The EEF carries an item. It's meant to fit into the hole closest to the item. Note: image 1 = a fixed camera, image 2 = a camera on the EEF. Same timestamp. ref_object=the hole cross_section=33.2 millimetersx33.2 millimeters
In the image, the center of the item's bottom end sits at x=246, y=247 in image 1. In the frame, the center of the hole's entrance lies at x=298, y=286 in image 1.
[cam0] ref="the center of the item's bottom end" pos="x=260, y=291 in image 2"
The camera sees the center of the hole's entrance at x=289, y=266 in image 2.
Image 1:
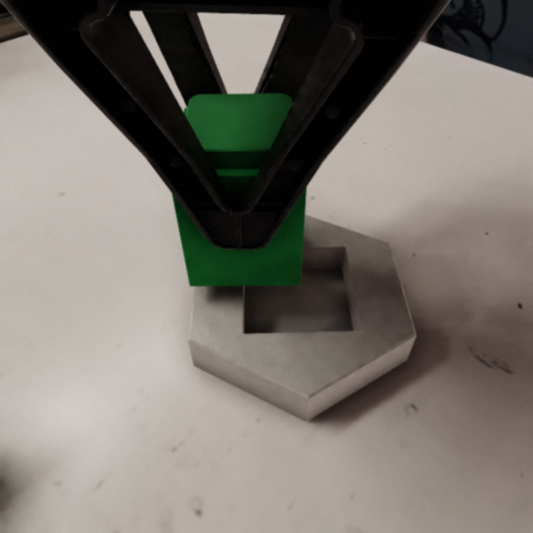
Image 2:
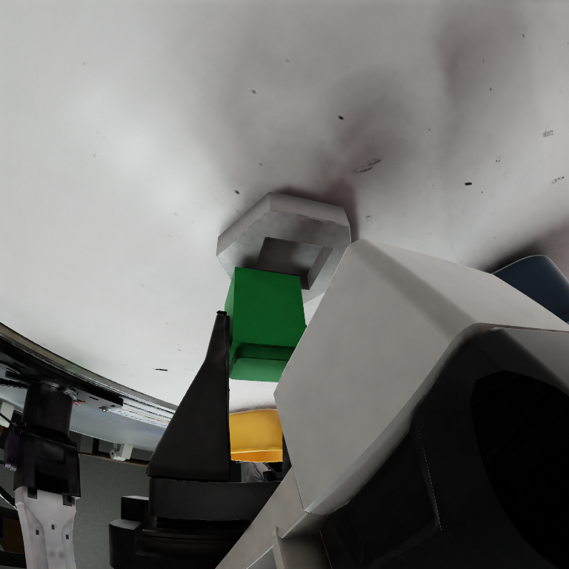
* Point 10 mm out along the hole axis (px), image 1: x=299, y=263
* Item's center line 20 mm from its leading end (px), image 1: x=243, y=195
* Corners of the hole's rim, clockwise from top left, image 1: x=243, y=249, x=345, y=246, x=362, y=330, x=242, y=333
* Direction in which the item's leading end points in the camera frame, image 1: [0.01, 0.69, 0.73]
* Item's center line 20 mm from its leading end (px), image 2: x=260, y=325
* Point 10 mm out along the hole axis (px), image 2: x=291, y=282
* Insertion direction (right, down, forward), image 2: [-0.08, -0.79, 0.61]
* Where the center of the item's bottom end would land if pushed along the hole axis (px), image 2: x=259, y=282
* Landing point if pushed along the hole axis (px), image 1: x=247, y=260

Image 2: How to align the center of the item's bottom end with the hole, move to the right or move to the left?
Right

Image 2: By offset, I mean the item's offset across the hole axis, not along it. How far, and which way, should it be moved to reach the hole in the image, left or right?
15.7 mm right

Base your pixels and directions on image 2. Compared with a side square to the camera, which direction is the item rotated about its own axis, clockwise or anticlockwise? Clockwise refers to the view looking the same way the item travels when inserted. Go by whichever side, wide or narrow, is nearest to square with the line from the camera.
Clockwise

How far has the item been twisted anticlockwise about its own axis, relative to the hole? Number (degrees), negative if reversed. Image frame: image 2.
-1.3

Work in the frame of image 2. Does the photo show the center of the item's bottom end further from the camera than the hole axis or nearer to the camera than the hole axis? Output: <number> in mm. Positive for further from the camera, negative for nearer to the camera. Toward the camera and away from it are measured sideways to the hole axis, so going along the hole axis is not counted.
11.1

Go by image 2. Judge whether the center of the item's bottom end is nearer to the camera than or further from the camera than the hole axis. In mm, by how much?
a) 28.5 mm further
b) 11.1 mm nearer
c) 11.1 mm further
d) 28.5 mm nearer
c

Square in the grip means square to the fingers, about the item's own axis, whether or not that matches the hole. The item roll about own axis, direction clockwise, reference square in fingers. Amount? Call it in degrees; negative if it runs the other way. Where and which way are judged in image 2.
-0.2

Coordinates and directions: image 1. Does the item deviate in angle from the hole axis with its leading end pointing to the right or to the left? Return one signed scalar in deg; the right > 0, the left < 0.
0.2
